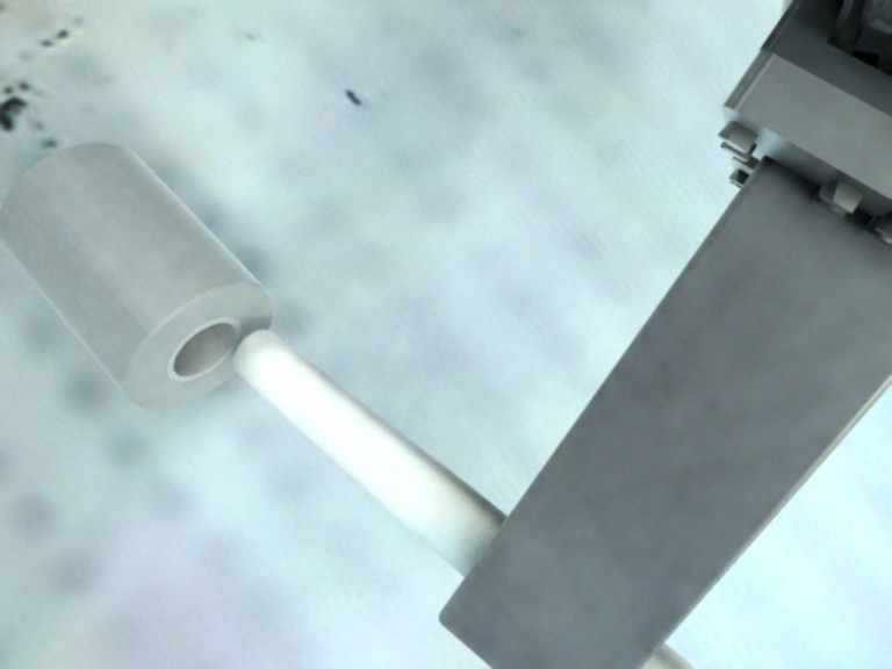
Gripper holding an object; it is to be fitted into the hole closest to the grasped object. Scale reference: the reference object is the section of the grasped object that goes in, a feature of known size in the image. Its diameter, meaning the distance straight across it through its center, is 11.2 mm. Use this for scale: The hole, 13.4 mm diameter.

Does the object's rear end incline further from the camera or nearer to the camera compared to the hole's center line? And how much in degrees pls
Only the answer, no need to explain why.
0°
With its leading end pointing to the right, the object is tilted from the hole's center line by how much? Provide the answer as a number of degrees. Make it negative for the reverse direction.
-7
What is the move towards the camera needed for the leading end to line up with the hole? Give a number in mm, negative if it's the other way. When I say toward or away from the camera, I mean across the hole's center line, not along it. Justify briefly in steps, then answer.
Leading end at (248, 347), hole at (205, 349)
Gap along the axis ≈ 4.1 mm
Pushed straight in, it lands at (235, 333)
Its miss has a component of 6.6 px further from the camera
Scale that way ≈ 2.56 px/mm
Offset = 6.6 / 2.56 = 2.6 mm
Final answer: 2.6
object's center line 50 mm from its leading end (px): (452, 515)
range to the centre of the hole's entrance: 14.6 cm
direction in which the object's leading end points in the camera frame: [-0.77, -0.58, 0.27]
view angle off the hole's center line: 61°
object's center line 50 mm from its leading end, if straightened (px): (427, 542)
